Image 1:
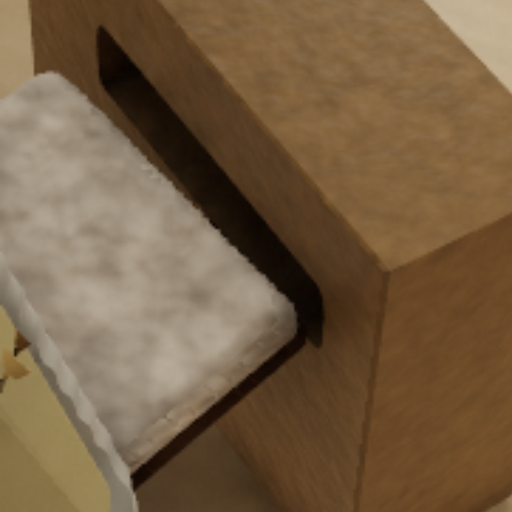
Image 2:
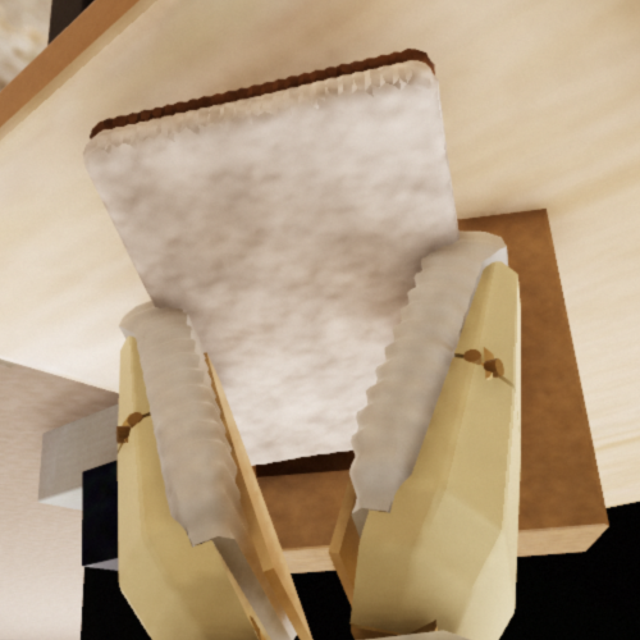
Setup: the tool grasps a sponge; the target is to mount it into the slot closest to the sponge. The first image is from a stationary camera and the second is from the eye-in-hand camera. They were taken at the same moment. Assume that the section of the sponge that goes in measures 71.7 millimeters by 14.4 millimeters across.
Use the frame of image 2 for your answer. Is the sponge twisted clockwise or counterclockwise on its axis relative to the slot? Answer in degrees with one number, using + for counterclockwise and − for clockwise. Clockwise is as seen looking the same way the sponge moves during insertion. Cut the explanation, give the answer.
1
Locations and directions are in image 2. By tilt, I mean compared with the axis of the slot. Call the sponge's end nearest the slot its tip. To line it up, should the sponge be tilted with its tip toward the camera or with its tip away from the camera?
Tilt it 22° with its tip away from the camera.
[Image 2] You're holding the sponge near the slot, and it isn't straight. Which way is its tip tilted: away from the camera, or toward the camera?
toward
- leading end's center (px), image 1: (183, 193)
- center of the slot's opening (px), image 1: (205, 182)
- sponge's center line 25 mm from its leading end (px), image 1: (62, 289)
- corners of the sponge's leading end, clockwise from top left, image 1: (54, 60), (294, 298), (317, 330), (83, 98)
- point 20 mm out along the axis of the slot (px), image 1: (95, 227)
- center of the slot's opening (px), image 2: (358, 440)
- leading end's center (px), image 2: (356, 435)
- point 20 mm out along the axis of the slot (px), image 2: (351, 418)
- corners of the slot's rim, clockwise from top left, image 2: (232, 425), (484, 400), (493, 457), (233, 480)
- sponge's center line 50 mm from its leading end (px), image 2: (314, 306)
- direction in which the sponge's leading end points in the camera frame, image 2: [0.24, 0.68, 0.69]
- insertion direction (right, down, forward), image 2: [0.15, 0.38, 0.91]
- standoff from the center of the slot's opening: 4 mm
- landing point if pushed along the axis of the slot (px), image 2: (357, 440)
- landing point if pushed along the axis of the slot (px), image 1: (206, 183)
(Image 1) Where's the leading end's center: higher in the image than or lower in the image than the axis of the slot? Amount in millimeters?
0 mm
